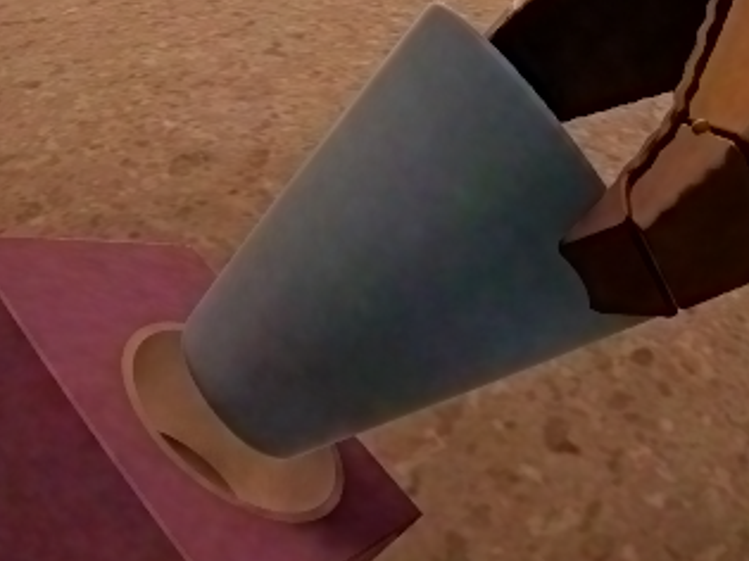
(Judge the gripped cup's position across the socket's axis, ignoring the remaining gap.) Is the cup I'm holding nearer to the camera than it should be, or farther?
It's nearer than it should be.

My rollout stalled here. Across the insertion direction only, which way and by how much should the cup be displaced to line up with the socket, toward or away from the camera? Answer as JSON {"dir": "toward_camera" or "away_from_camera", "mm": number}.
{"dir": "away_from_camera", "mm": 2.5}

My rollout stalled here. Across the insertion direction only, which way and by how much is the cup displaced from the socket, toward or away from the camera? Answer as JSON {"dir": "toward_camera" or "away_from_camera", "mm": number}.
{"dir": "toward_camera", "mm": 2.5}

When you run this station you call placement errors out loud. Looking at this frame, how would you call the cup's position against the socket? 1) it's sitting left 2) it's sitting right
1

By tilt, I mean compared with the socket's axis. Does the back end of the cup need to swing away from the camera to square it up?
No

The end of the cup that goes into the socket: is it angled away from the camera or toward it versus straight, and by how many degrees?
Toward the camera, 5°

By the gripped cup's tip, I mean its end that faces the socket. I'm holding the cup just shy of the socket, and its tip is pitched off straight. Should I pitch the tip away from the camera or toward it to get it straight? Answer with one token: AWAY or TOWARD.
AWAY

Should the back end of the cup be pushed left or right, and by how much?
Left, 12°

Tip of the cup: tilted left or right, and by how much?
Left by 12°
